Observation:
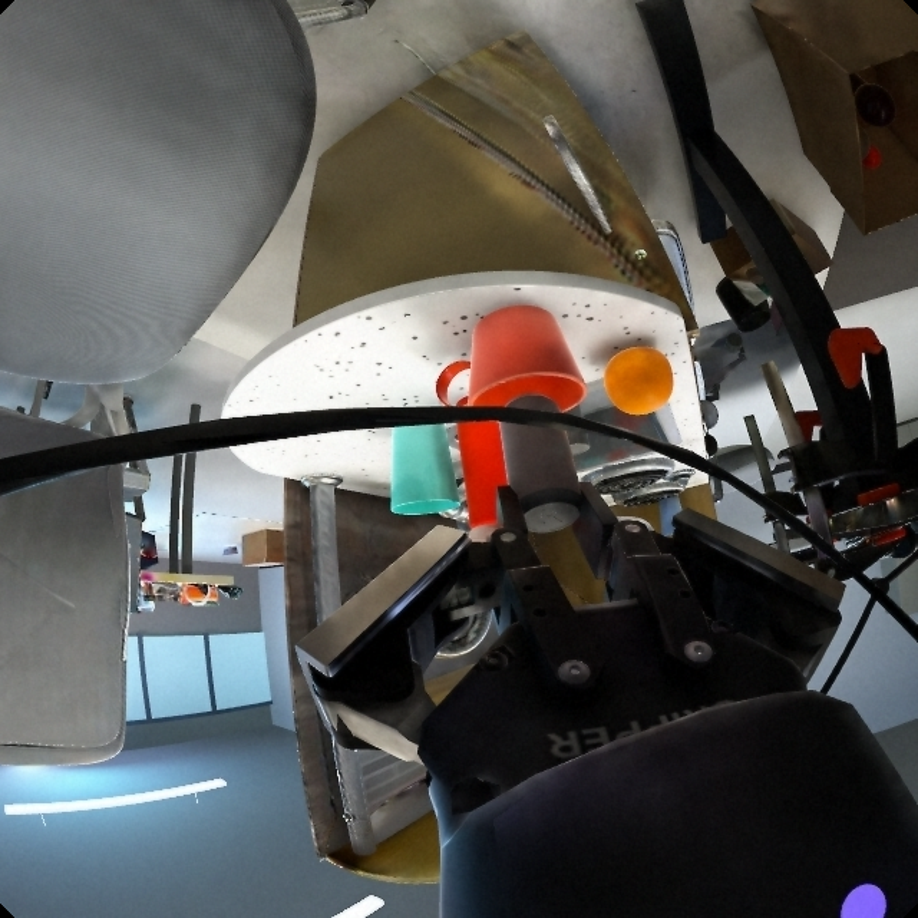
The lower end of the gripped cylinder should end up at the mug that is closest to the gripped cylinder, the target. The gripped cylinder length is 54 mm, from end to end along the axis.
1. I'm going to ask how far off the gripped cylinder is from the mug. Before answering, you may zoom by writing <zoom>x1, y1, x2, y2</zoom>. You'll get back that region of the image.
<zoom>390, 310, 690, 610</zoom>
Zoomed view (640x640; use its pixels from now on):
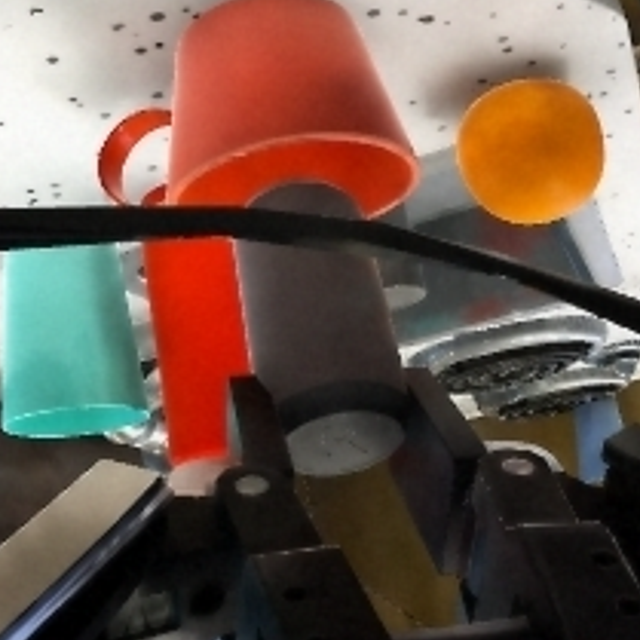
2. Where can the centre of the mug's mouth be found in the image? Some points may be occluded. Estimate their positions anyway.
x=294, y=194
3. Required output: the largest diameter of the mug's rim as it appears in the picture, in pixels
237
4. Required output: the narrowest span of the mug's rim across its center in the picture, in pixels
93
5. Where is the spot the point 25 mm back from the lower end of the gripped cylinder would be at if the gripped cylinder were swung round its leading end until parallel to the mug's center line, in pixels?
x=314, y=333
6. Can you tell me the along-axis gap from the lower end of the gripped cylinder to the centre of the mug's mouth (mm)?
11.2
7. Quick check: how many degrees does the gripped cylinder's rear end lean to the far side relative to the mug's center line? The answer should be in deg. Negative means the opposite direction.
-21
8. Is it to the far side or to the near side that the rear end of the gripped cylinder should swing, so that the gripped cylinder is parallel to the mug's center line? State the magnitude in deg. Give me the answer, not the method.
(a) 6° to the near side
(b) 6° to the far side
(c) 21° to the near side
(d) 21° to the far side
d
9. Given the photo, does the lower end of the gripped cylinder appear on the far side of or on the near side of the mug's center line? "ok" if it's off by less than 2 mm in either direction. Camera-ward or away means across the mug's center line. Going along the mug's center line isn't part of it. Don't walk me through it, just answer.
near side
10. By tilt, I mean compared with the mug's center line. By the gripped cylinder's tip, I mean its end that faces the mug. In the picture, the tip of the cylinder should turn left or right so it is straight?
right
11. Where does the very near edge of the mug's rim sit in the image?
x=285, y=142
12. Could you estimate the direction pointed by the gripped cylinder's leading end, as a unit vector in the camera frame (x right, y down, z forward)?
[-0.05, -0.79, 0.61]
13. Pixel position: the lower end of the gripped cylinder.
x=295, y=217
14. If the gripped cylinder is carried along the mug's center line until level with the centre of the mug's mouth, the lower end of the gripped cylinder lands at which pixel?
x=287, y=169
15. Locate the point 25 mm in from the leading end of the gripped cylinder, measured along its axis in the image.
x=315, y=312
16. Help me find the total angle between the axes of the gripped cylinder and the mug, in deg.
21
